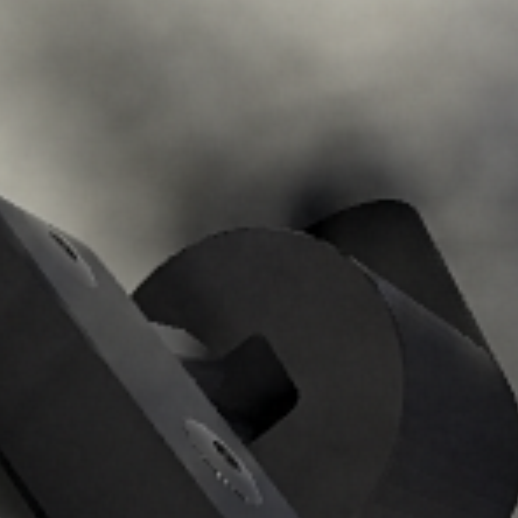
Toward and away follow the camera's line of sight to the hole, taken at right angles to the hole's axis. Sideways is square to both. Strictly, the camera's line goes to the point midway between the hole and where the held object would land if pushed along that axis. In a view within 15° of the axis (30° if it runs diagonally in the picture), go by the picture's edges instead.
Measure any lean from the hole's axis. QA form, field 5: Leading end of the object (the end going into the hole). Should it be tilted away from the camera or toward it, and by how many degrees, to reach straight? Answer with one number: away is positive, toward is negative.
-14.7°
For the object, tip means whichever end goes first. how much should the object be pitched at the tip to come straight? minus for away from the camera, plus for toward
+14.7°
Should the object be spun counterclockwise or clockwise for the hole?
Clockwise
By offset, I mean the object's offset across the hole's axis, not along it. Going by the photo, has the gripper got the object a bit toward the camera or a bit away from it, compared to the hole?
A bit away from the camera, 1.6 mm.
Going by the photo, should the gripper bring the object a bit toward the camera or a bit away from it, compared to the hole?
A bit toward the camera, 1.6 mm.
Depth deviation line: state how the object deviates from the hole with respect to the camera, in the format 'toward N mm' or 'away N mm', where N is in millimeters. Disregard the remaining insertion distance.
away 1.6 mm
